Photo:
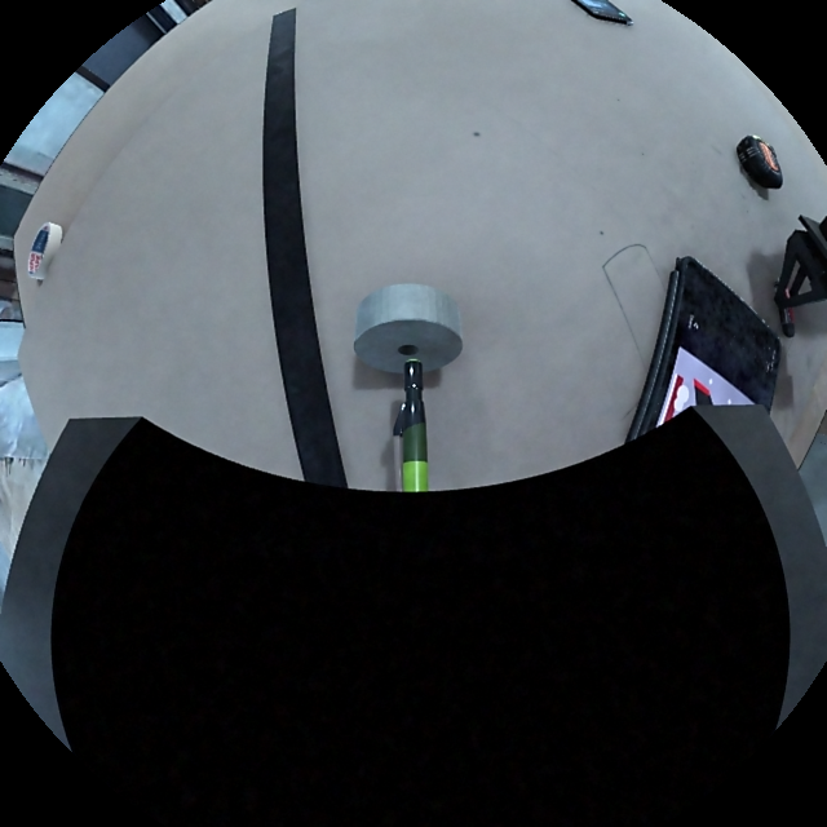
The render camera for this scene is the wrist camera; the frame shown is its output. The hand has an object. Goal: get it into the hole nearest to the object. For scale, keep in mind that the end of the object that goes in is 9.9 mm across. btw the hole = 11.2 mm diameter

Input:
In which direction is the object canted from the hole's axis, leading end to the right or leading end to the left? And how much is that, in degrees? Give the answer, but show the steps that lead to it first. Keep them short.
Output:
Leading end at (413, 361)
50 mm back along its center line: (415, 459)
If it were straight, that would be at (415, 459)
The difference has a component of 0.3 px to the right
At about 2.18 px/mm, that's 0.3 / 2.18 = 0.1 mm
Its rear end leans asin(0.1 / 50) = 0° that way
=> 0 deg
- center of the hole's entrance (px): (408, 350)
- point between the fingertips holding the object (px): (417, 526)
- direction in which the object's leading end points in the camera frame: [-0.02, -0.95, 0.32]
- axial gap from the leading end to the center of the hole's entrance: 6.9 mm
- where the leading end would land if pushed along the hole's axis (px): (412, 350)
